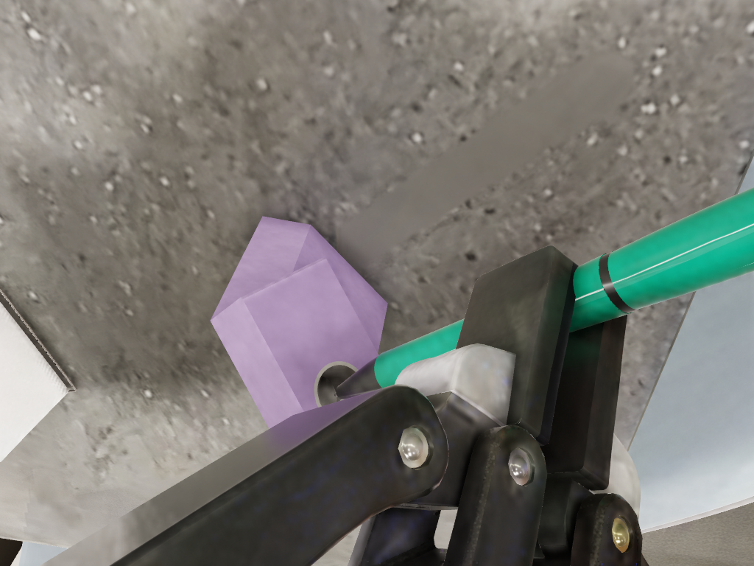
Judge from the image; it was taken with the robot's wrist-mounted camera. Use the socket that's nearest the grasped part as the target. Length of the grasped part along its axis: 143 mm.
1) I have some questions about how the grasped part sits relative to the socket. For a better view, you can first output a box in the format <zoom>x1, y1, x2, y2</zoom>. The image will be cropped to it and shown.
<zoom>300, 330, 430, 460</zoom>
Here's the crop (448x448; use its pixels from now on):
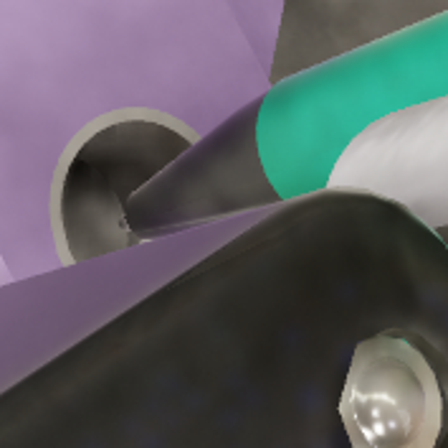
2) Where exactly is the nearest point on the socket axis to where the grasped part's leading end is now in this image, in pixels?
(151, 209)
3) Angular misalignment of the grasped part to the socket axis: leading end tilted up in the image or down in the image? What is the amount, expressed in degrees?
down, 4°
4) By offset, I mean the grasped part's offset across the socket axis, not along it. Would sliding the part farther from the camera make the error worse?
No
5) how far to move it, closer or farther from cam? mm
farther, 2.7 mm
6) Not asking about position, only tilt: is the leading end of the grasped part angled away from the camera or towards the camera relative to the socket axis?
towards
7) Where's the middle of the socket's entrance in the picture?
(141, 212)
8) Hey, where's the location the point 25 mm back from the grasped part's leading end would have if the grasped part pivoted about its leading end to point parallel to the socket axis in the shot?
(282, 179)
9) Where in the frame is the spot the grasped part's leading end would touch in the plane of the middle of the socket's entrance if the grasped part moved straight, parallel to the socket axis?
(114, 226)
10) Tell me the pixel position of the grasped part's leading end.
(123, 223)
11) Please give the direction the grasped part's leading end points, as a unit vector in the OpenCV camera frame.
[-0.62, 0.35, 0.70]
